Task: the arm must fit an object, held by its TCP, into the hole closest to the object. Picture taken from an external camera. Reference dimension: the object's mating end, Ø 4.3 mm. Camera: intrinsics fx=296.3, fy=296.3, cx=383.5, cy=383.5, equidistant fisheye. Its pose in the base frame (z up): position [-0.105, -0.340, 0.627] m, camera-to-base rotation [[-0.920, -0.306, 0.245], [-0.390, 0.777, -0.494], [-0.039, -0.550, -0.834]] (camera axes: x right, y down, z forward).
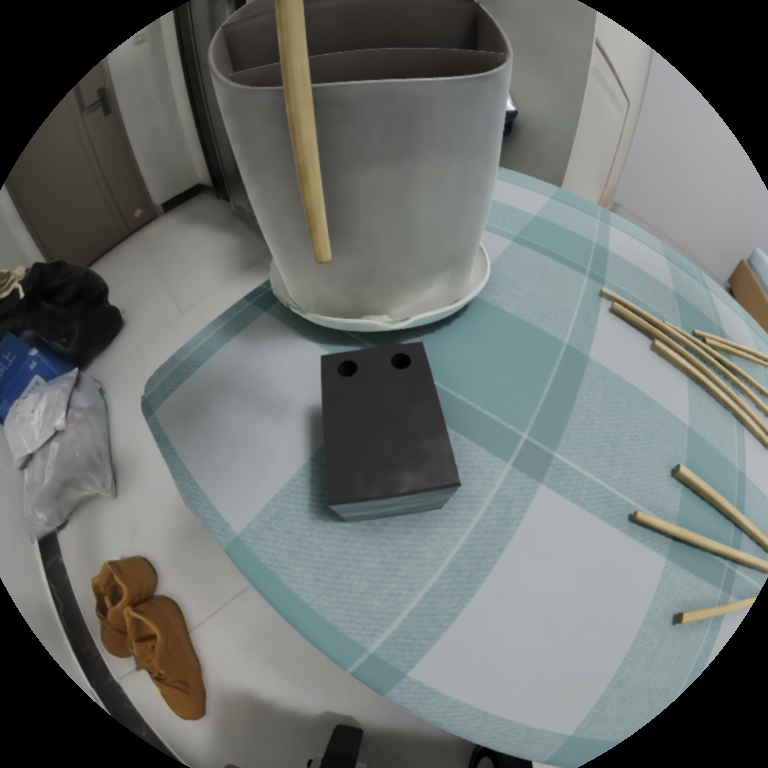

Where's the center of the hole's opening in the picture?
(347, 368)
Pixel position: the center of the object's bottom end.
(323, 263)
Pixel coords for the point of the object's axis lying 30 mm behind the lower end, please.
(300, 114)
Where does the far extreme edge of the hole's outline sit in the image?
(345, 360)
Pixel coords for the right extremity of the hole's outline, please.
(357, 366)
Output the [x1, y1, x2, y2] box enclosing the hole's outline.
[337, 360, 357, 376]
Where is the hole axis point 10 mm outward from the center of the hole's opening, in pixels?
(342, 344)
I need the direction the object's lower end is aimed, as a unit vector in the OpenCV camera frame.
[0.07, 0.72, 0.70]
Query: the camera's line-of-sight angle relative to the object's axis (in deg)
71 degrees
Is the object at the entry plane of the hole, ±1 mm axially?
No
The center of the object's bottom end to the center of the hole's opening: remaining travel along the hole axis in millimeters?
33.6 mm
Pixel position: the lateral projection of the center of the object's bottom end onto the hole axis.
(325, 266)
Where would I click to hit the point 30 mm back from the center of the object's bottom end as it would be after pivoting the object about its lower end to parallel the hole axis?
(296, 113)
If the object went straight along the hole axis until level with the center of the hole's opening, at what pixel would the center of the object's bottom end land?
(346, 364)
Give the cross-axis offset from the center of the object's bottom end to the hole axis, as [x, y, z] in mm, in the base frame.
[-1.0, 1.2, 0.0]
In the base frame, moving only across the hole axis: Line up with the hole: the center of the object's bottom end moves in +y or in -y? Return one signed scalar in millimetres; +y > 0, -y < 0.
1.2
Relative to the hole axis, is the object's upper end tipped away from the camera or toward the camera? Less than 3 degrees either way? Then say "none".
Away
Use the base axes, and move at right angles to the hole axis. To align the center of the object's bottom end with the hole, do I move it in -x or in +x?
-x
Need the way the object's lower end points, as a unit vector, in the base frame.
[-0.11, 0.18, -0.98]
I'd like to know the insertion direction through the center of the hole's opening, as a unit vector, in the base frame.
[0.00, 0.00, -1.00]
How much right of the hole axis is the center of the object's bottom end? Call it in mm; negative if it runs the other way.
-0.1
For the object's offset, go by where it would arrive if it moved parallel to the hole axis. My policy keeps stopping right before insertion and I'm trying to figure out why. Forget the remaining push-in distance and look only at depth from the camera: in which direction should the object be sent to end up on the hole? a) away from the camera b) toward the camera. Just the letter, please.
b
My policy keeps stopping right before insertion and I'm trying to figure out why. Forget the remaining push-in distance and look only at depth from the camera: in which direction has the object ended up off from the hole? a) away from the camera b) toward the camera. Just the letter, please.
a
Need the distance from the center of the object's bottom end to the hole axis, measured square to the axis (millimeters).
1.6 mm
